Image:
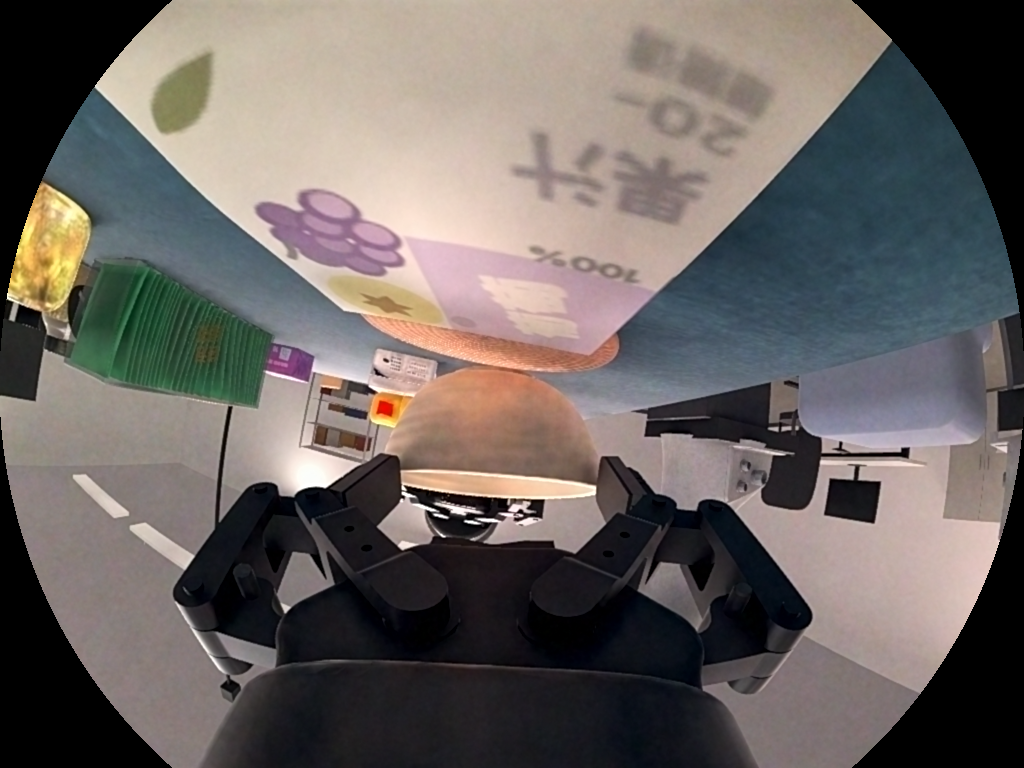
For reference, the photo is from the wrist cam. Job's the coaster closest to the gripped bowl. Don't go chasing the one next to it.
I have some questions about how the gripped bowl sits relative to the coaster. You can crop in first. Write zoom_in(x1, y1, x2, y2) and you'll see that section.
zoom_in(130, 130, 710, 710)
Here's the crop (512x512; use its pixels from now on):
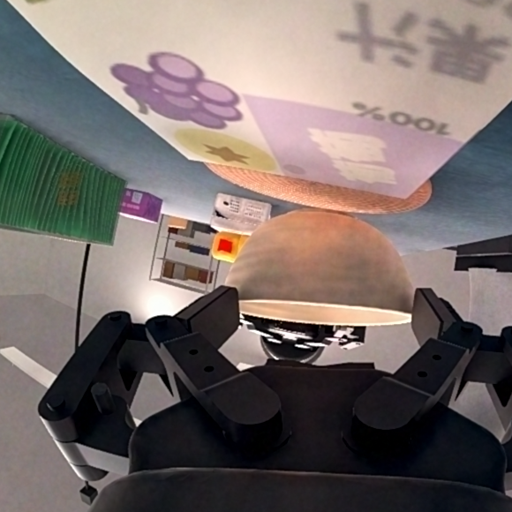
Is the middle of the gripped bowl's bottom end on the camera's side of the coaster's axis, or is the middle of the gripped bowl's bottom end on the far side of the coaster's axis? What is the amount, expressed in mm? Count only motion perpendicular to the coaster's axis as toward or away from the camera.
Unclear from this view: probably between 9.0 mm to the camera's side and 3.0 mm to the far side. I'd look again from closer, or from another side.
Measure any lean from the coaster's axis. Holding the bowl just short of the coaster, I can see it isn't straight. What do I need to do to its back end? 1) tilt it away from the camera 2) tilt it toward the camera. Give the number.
1
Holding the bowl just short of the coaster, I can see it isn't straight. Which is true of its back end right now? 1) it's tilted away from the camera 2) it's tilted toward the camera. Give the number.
2
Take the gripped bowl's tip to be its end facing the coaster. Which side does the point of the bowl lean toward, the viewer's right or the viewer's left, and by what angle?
The viewer's left, 5°
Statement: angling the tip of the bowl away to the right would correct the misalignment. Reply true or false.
true
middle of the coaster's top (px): (310, 184)
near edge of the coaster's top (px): (314, 137)
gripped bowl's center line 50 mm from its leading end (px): (315, 304)
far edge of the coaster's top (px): (308, 206)
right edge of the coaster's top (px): (420, 207)
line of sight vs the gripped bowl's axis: 67°
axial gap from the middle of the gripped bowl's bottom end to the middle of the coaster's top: 25.8 mm
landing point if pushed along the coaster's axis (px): (329, 186)
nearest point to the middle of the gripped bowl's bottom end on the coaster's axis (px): (302, 222)
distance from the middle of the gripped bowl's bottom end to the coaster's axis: 13.2 mm
